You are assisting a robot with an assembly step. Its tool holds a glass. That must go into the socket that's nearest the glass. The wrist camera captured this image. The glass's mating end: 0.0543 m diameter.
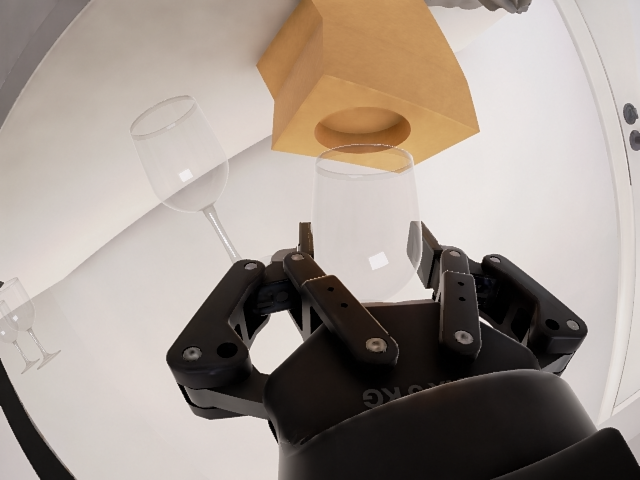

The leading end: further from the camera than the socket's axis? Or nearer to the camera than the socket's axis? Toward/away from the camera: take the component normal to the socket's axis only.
nearer

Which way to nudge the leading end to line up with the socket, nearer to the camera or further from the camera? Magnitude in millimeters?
5.8 mm further

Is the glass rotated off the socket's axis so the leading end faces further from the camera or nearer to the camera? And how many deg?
5.6 degrees nearer

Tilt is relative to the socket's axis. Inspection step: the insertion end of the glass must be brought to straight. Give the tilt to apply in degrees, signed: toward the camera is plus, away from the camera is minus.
-5.6°

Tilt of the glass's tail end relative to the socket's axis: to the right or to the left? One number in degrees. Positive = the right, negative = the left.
-0.9
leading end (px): (363, 161)
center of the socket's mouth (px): (362, 133)
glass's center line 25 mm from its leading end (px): (365, 207)
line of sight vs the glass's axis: 71.9 degrees
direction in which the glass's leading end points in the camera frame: [-0.01, -1.00, 0.06]

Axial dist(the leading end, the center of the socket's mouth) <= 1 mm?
no
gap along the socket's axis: 20.2 mm
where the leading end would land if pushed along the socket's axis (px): (361, 128)
